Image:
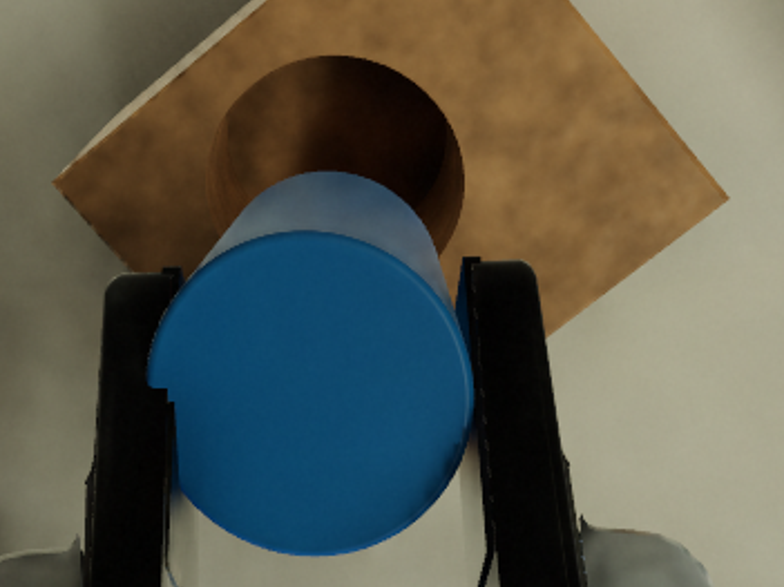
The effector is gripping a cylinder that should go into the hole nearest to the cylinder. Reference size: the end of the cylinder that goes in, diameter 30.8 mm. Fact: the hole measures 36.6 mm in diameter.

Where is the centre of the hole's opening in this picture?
[334, 183]

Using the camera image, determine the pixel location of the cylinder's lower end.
[329, 281]

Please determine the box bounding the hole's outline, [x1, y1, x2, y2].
[205, 55, 464, 307]

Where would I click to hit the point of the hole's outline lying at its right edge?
[464, 189]

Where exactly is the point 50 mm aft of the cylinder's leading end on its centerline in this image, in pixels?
[321, 364]

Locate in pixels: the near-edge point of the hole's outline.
[340, 55]

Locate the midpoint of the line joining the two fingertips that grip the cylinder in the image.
[313, 307]

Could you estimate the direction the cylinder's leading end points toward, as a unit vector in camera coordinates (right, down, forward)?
[0.05, -0.05, 1.00]

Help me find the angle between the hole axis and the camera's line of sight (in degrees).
13°

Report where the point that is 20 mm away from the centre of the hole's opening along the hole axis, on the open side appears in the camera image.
[332, 220]

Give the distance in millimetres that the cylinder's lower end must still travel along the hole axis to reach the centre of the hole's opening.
Hard to tell when looking along the axis: about 0 to 19 mm. A look from the side would help.

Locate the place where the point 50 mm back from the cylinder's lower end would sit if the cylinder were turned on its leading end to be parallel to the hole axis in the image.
[322, 434]

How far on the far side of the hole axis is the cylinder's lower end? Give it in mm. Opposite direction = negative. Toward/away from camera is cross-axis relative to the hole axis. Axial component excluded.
11.6

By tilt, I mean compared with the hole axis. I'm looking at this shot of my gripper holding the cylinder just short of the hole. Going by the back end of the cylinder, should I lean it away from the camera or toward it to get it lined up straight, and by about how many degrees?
Away from the camera, 8°
